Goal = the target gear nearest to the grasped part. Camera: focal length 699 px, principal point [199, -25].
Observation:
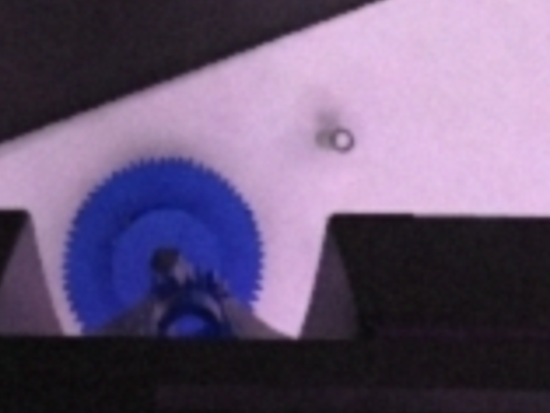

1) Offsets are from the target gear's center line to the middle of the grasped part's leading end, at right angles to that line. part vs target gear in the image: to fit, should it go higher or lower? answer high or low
high
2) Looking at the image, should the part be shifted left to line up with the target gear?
Yes
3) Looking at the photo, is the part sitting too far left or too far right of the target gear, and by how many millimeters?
Too far right, 3.3 mm
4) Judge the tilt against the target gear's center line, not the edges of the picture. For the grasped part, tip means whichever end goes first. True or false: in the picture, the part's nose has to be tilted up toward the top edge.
False
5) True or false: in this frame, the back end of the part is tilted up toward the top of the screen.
False
